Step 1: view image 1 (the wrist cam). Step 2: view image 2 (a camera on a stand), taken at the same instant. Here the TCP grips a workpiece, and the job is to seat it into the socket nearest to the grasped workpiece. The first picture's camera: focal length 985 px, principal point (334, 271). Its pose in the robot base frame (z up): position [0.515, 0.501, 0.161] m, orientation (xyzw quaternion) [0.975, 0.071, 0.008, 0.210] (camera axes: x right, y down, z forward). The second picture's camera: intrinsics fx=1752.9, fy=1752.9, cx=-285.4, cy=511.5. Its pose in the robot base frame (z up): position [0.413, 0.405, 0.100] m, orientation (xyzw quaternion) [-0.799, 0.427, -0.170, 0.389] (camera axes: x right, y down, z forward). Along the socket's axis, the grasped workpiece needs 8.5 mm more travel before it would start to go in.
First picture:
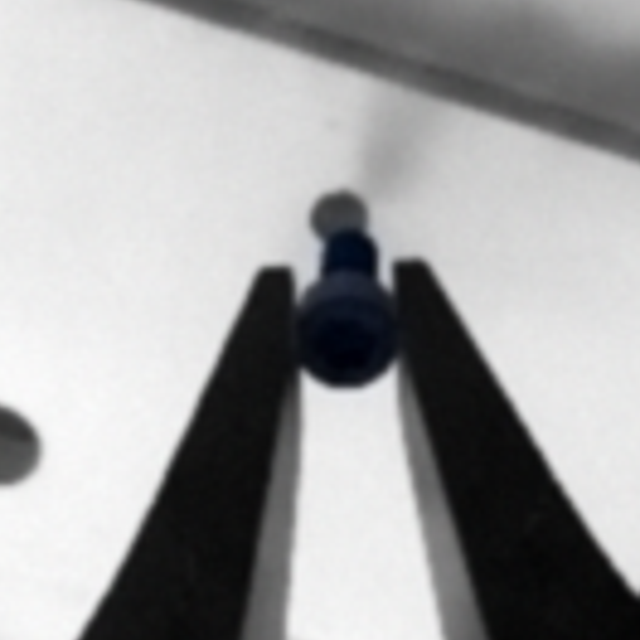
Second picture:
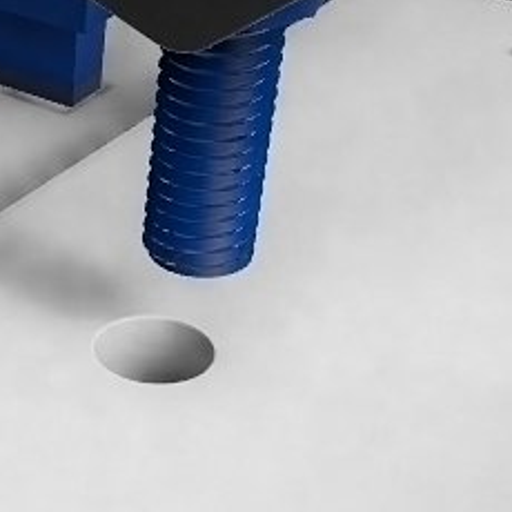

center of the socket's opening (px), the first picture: (340, 219)
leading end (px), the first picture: (350, 253)
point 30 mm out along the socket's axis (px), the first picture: (338, 305)
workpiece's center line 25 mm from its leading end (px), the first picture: (346, 332)
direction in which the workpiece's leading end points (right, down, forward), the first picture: [0.04, -0.40, 0.91]
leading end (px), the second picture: (197, 248)
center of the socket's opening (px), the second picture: (153, 348)
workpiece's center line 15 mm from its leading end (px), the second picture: (219, 63)
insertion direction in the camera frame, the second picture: [0.06, 0.77, 0.64]
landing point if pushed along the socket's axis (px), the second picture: (184, 342)
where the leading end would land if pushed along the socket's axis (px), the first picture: (350, 231)

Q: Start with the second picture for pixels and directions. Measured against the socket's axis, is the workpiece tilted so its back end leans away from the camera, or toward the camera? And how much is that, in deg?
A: toward, 1°

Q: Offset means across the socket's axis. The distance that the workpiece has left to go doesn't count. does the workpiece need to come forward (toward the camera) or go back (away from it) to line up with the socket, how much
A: forward, 1.1 mm

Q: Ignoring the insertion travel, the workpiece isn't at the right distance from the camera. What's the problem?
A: It's too far from the camera.

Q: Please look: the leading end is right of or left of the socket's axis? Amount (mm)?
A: right, 2.3 mm

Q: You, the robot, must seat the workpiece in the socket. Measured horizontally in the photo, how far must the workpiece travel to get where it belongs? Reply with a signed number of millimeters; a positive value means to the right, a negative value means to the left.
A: -2.3 mm

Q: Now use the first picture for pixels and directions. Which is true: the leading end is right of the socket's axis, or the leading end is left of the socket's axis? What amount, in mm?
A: right, 1.6 mm

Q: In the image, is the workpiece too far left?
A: No
